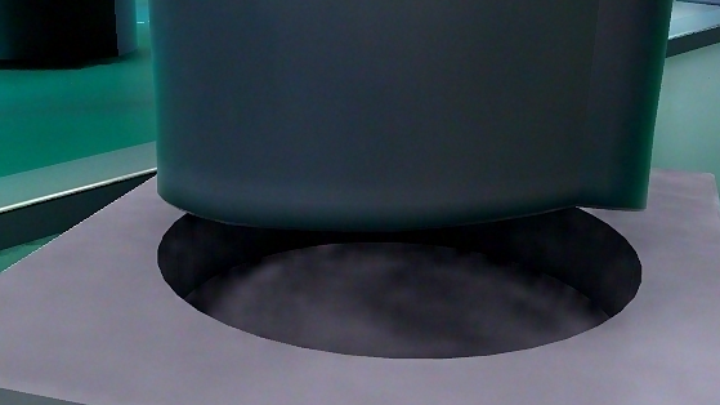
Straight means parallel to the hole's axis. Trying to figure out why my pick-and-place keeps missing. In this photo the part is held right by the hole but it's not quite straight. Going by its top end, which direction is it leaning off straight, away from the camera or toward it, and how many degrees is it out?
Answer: Away from the camera, 10.8°
